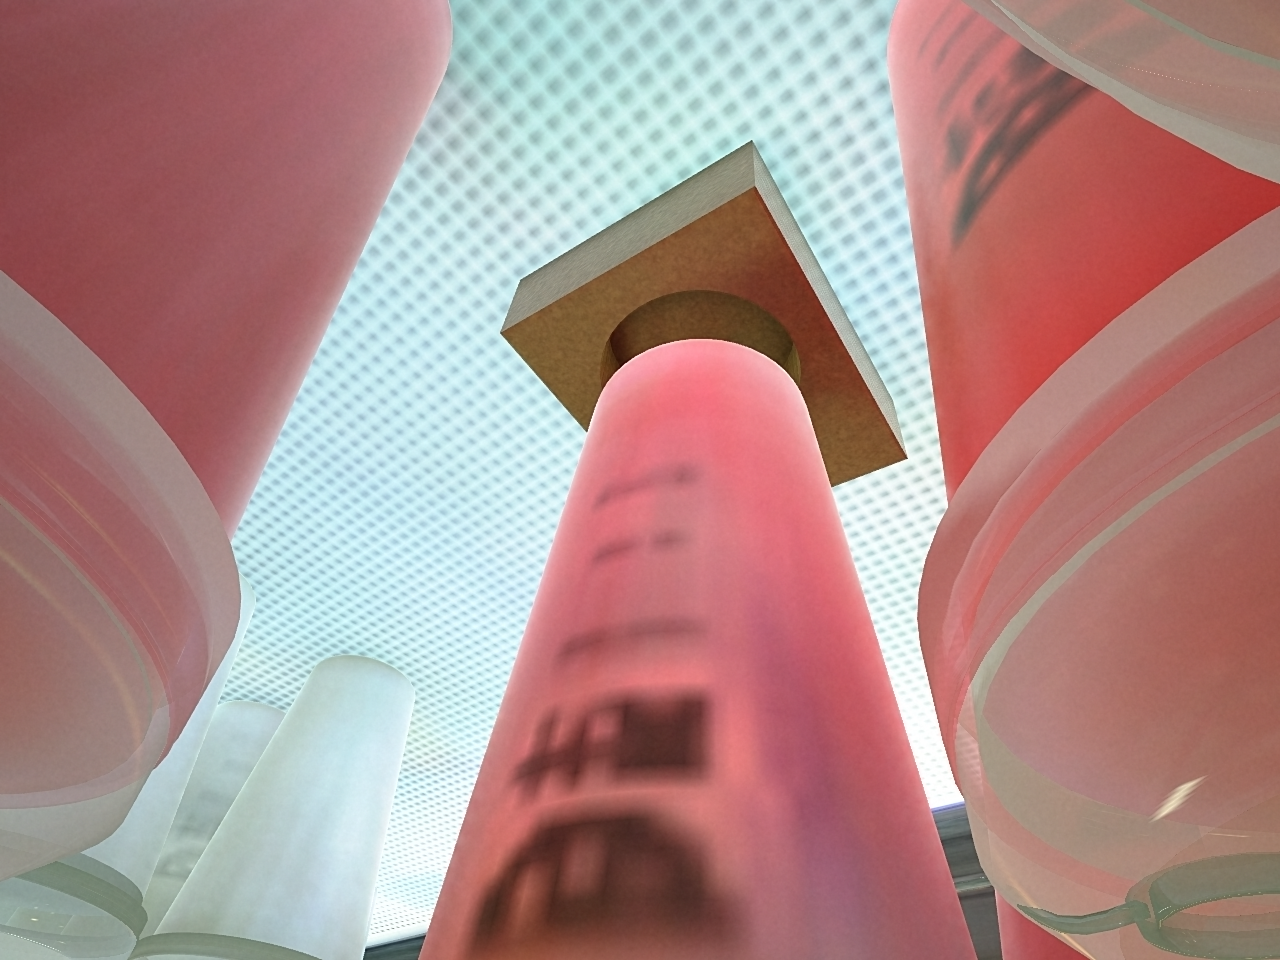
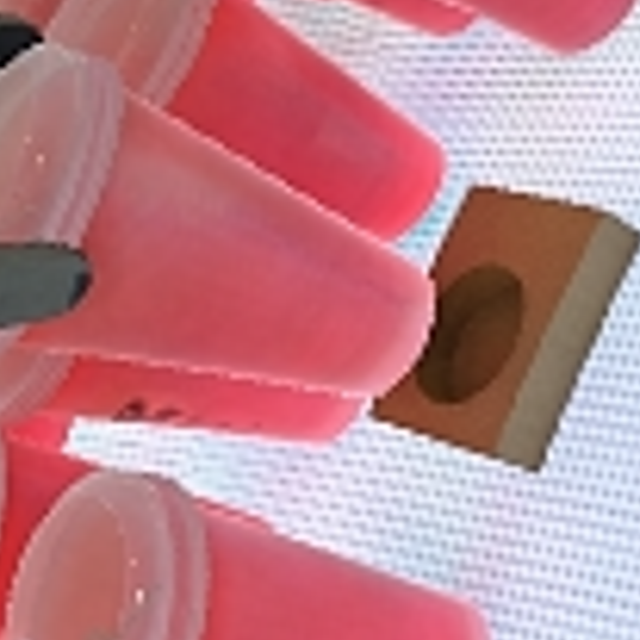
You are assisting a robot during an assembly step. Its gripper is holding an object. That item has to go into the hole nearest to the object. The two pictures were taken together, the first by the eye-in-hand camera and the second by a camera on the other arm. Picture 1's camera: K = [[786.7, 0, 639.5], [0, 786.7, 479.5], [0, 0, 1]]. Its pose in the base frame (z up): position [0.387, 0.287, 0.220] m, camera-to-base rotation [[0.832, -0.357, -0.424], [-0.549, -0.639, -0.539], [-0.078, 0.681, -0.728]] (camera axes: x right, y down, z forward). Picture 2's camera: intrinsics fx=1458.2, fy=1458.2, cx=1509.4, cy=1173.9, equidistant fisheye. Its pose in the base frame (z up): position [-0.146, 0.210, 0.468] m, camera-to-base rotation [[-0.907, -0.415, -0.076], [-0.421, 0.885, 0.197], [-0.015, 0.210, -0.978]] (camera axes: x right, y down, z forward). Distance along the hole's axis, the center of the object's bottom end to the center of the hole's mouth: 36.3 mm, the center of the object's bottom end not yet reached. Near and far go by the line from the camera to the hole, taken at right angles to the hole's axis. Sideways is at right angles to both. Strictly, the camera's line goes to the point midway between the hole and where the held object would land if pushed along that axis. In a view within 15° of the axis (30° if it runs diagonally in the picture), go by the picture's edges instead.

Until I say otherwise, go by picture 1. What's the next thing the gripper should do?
Move the object 12.0 mm farther from the camera. Then slide it straight in.
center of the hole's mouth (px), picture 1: [699, 379]
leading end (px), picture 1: [699, 425]
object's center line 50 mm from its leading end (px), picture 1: [698, 577]
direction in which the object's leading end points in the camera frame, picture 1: [0.06, -0.67, 0.74]
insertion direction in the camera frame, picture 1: [0.08, -0.68, 0.73]
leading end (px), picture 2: [387, 331]
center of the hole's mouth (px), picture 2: [467, 333]
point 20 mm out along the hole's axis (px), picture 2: [436, 320]
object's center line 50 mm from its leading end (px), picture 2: [296, 297]
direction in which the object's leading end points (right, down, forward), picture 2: [0.04, -0.20, 0.98]
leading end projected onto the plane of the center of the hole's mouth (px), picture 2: [446, 354]
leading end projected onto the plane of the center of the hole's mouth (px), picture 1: [702, 344]
